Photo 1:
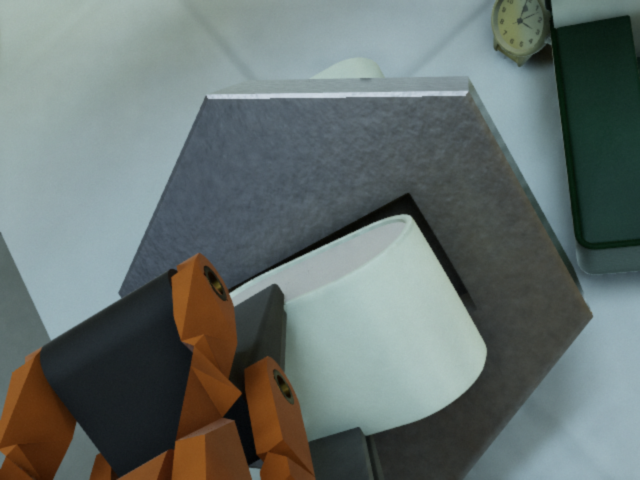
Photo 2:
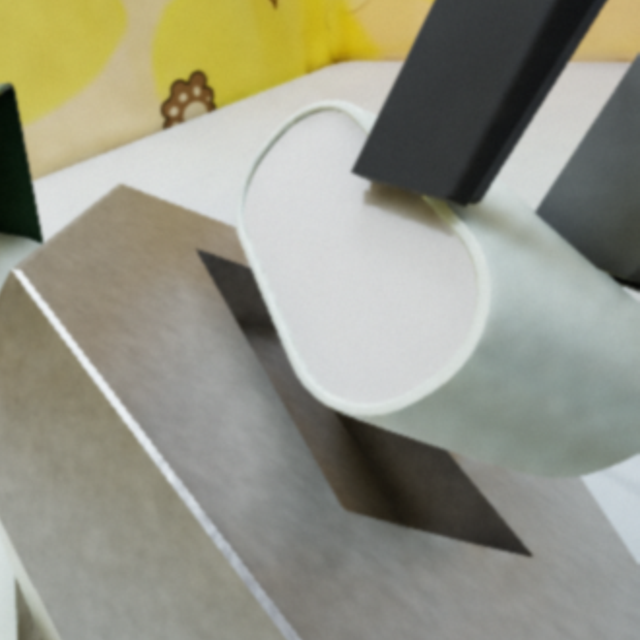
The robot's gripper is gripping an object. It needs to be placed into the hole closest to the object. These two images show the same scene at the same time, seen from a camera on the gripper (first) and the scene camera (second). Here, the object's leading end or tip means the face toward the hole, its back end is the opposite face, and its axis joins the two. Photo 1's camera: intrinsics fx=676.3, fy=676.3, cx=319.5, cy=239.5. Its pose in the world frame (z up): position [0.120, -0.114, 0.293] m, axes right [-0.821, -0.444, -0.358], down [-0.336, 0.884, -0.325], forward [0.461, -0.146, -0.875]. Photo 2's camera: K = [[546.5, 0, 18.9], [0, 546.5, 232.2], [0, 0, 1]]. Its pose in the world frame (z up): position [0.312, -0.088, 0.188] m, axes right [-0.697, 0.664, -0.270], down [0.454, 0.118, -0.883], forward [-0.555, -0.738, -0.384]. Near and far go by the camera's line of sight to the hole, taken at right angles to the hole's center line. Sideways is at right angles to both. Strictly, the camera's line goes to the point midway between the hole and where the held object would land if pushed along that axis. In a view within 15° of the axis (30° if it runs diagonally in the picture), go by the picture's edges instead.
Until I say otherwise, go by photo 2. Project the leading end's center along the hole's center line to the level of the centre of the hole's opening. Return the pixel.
(311, 348)
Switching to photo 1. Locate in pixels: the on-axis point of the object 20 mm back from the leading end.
(329, 340)
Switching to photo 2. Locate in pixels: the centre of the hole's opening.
(327, 368)
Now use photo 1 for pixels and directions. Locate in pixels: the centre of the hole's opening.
(338, 304)
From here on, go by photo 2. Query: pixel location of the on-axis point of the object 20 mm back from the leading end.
(406, 266)
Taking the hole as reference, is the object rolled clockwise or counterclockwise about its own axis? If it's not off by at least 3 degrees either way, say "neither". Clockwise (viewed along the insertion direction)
neither
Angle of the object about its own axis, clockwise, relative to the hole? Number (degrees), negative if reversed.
1.0
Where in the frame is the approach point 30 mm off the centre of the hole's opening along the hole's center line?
(423, 267)
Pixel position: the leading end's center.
(334, 323)
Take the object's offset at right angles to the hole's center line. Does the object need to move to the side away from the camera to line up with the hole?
No
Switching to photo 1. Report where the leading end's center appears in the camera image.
(349, 306)
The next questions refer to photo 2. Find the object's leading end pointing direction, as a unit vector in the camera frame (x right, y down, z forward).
[-0.40, 0.70, 0.59]
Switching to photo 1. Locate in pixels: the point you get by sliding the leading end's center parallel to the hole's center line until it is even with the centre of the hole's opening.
(353, 295)
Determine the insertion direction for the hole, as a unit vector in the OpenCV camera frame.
[0.20, -0.32, 0.93]
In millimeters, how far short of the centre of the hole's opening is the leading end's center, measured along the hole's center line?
8.2 mm
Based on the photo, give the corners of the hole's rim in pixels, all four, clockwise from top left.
(208, 299), (409, 191), (479, 310), (277, 401)
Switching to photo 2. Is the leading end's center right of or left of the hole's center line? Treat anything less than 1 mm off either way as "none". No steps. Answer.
Left
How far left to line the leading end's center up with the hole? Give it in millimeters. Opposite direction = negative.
-5.0
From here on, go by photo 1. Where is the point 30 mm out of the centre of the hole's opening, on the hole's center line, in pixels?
(319, 348)
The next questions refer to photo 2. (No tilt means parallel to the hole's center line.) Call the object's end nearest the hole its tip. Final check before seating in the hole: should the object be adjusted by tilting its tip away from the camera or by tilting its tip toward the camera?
It should be adjusted by tilting its tip 5.3° toward the camera.
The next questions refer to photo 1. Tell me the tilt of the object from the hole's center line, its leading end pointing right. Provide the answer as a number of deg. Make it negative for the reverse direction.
4.9
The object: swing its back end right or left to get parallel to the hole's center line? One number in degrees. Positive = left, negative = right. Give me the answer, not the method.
-4.9
